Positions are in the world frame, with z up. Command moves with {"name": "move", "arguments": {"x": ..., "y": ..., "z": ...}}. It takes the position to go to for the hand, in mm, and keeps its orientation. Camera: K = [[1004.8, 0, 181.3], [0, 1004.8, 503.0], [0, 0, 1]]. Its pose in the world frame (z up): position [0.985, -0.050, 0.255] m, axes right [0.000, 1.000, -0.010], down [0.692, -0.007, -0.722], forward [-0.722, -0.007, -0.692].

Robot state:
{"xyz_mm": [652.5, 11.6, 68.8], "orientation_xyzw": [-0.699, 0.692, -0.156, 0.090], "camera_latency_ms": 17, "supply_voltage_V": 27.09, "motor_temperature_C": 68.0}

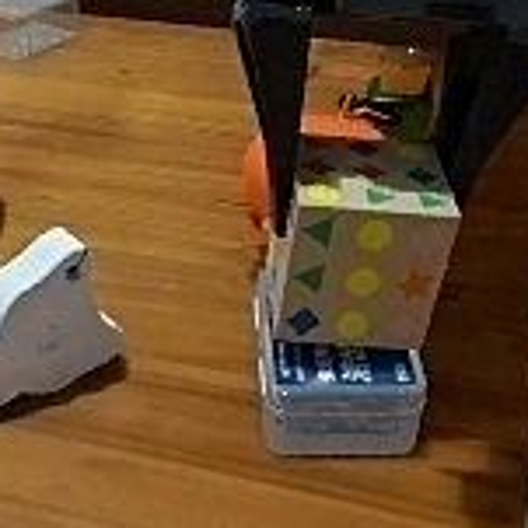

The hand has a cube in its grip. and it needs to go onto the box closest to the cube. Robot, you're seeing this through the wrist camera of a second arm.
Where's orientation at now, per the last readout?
[-0.699, 0.692, -0.156, 0.090]
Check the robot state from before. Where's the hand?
[652.5, 11.6, 68.8]
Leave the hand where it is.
{"name": "move", "arguments": {"x": 652.5, "y": 11.6, "z": 68.8}}
